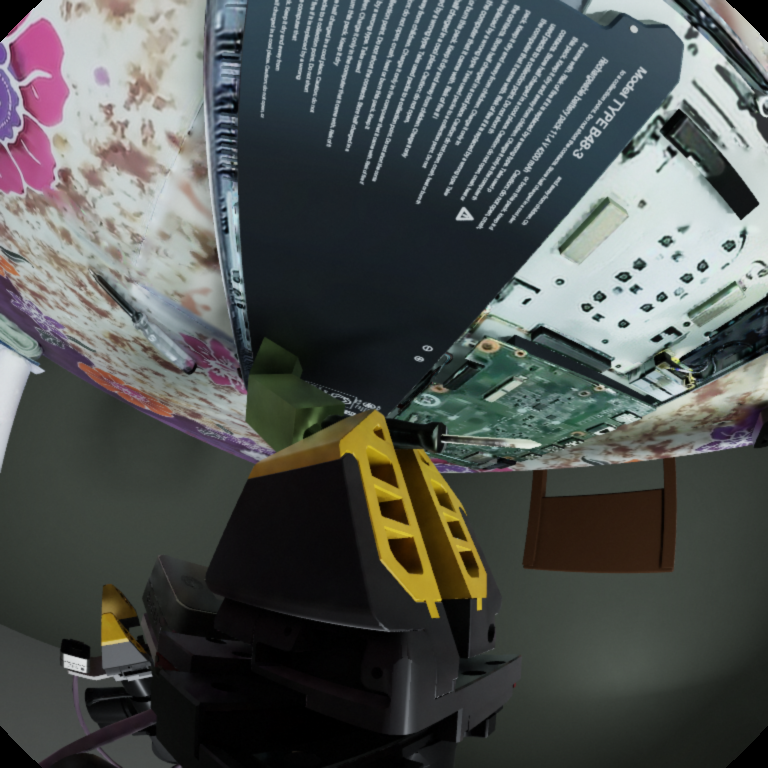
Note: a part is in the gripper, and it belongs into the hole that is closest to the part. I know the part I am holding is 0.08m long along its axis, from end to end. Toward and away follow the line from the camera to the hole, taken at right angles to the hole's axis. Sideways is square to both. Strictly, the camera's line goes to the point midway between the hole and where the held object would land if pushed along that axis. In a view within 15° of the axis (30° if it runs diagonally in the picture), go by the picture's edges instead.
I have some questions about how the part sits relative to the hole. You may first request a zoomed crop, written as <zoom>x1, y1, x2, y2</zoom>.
<zoom>280, 380, 380, 480</zoom>
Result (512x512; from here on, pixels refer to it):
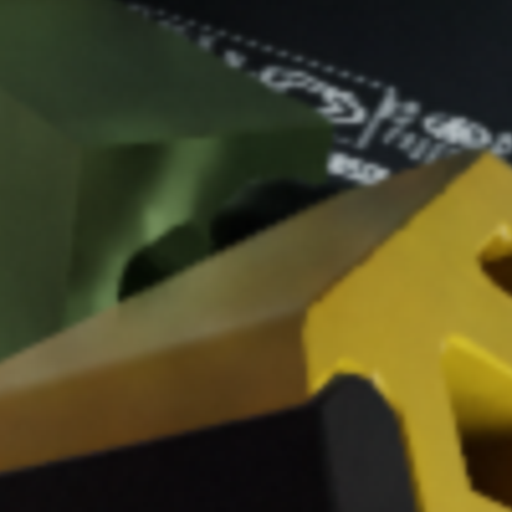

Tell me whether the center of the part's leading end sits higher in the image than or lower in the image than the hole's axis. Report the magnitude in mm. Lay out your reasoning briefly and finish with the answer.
Leading end at (243, 243), hole at (177, 291)
Gap along the axis ≈ 3.8 mm
Pushed straight in, it lands at (215, 224)
Its miss has a component of 76.5 px toward the top of the picture
Scale that way ≈ 13.08 px/mm
Offset = 76.5 / 13.08 = 5.8 mm
Answer: Higher, 5.8 mm

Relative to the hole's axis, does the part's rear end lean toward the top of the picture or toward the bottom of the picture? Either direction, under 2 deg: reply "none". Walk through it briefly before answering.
Leading end at (243, 243)
10 mm back along its center line: (332, 252)
If it were straight, that would be at (323, 297)
The difference has a component of 41.2 px toward the top of the picture
At about 14.12 px/mm, that's 41.2 / 14.12 = 2.9 mm
Its rear end leans asin(2.9 / 10) = 17° that way, so its leading end points toward the bottom of the picture
Answer: Up

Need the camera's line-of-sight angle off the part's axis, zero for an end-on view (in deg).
39 deg

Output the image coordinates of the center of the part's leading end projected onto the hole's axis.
(204, 311)
